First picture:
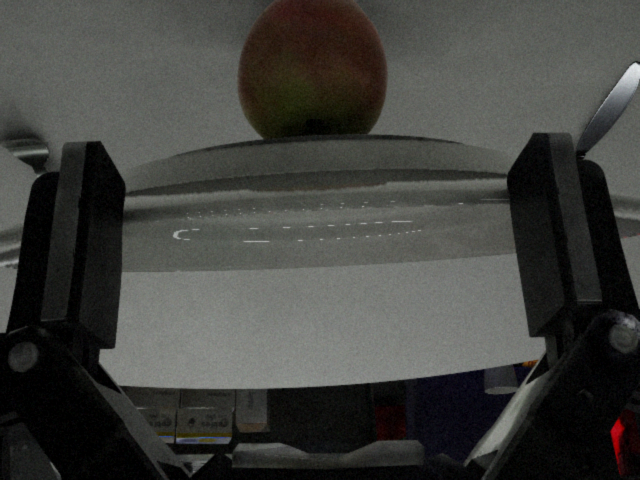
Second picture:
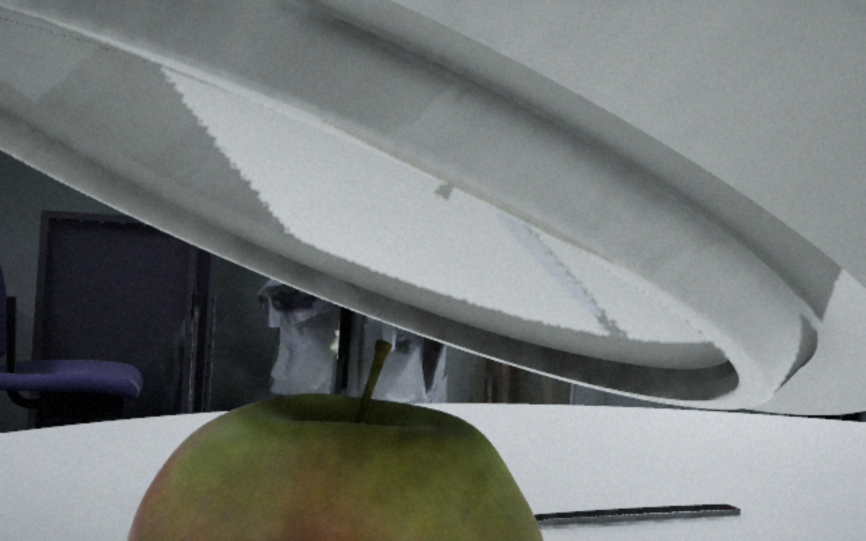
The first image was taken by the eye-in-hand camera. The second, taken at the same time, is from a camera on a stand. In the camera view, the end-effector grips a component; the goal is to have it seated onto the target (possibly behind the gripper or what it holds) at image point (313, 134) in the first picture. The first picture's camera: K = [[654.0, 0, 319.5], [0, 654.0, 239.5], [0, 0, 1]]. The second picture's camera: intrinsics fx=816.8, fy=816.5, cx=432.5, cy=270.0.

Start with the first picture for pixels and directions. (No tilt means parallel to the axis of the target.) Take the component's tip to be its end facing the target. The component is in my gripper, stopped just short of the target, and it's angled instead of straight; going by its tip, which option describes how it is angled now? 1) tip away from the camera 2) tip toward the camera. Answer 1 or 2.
2
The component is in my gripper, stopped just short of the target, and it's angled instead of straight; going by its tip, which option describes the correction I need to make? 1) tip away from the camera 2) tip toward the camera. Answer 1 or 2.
1
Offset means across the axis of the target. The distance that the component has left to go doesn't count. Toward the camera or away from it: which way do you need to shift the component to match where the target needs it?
Away
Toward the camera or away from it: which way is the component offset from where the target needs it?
Toward
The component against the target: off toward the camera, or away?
toward the camera
